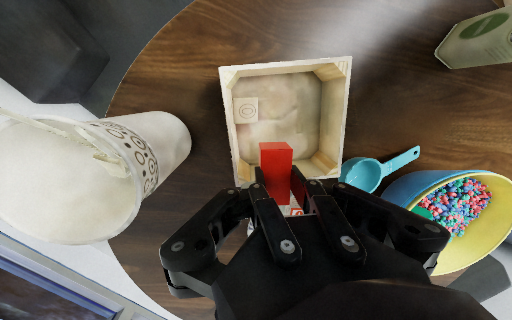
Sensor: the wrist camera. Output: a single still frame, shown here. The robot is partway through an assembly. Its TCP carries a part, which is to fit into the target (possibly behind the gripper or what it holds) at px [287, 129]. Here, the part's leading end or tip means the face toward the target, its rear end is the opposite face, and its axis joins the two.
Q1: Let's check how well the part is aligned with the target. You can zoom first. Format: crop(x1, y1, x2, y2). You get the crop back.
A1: crop(140, 0, 410, 270)
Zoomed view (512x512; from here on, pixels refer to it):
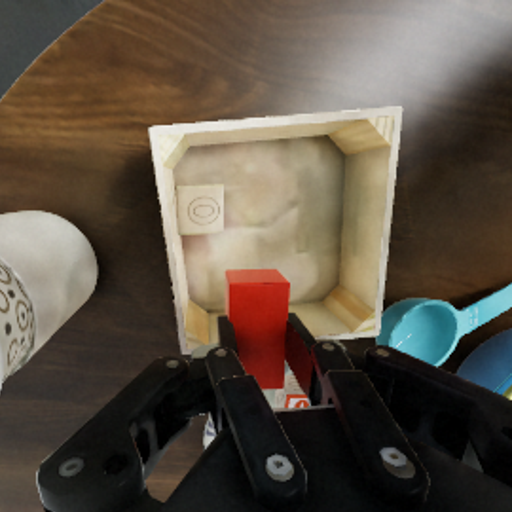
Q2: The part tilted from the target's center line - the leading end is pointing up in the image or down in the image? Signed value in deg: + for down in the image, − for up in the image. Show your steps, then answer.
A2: Leading end at x=250, y=318
20 mm back along its center line: x=256, y=333
If it were straight, that would be at x=255, y=333
The difference has a component of 0.5 px up in the image
At about 1.73 px/mm, that's 0.5 / 1.73 = 0.3 mm
Its rear end leans asin(0.3 / 20) = 1° that way, so its leading end points down in the image
Final answer: 1
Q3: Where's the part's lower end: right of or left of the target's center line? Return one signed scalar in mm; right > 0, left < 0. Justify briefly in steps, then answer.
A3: Leading end at x=250, y=318, target at x=278, y=245
Gap along the axis ≈ 14.2 mm
Pushed straight in, it lands at x=246, y=309
Its miss has a component of 28.8 px left
Scale that way ≈ 1.65 px/mm
Offset = 28.8 / 1.65 = 17.5 mm
Final answer: -17.5
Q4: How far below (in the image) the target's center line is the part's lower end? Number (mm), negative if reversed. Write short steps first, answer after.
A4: Leading end at x=250, y=318, target at x=278, y=245
Gap along the axis ≈ 14.2 mm
Pushed straight in, it lands at x=246, y=309
Its miss has a component of 64.2 px down in the image
Scale that way ≈ 1.6 px/mm
Offset = 64.2 / 1.6 = 40.1 mm
Final answer: 40.1
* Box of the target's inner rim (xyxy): [157, 115, 394, 348]
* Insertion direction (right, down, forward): [-0.05, -0.35, 0.93]
